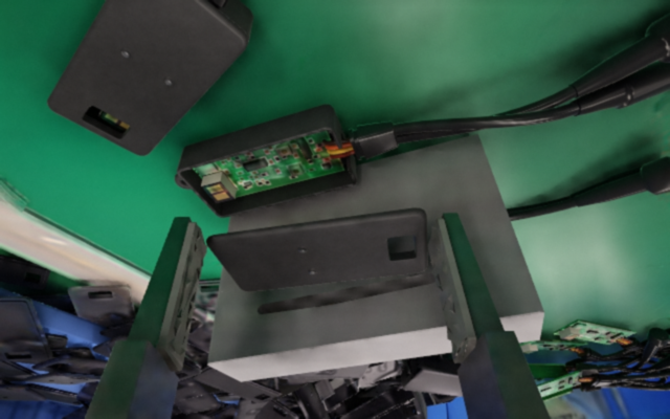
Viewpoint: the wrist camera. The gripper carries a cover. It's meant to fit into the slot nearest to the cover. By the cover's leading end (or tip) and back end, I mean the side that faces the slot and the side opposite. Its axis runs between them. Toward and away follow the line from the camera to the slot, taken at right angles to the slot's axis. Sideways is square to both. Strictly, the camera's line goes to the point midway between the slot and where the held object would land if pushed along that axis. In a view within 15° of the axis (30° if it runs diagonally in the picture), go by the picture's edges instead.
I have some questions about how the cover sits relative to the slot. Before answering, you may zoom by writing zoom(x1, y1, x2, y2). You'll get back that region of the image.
zoom(180, 70, 490, 380)
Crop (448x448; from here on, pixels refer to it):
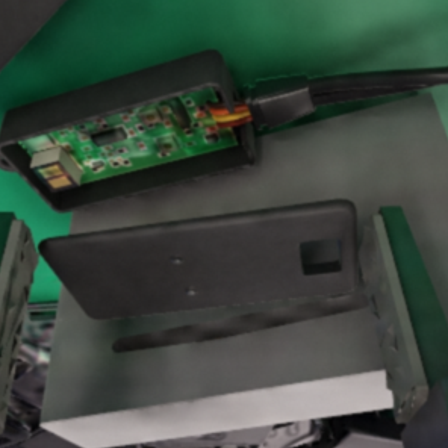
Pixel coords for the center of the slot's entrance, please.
(234, 326)
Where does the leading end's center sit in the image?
(220, 305)
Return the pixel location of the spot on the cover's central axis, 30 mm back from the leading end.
(193, 236)
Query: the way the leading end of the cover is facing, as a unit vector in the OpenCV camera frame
[0.18, 0.62, 0.76]
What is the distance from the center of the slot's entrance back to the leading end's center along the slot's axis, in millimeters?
6.6 mm
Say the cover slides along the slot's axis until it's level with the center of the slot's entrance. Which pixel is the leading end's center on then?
(229, 317)
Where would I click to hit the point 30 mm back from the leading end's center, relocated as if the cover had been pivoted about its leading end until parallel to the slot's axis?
(174, 243)
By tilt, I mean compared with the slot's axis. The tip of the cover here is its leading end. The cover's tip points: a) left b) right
a
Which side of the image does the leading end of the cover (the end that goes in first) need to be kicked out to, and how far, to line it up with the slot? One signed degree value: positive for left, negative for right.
-8°
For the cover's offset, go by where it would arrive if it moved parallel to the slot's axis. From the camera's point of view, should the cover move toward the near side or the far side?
Toward the near side.
